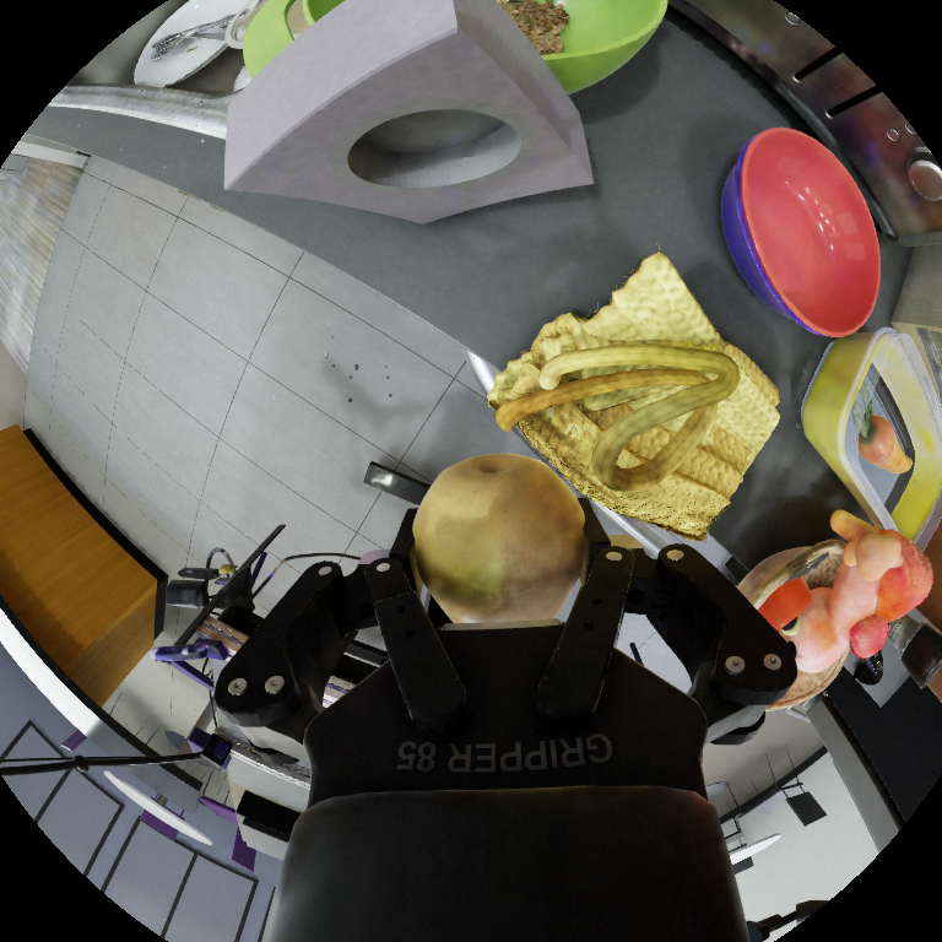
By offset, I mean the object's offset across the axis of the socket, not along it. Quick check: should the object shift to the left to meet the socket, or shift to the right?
It should shift to the left.

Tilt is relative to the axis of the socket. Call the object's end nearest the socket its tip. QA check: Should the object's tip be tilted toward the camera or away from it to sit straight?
The tip should be tilted 2° away from the camera.

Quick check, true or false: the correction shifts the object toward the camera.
False
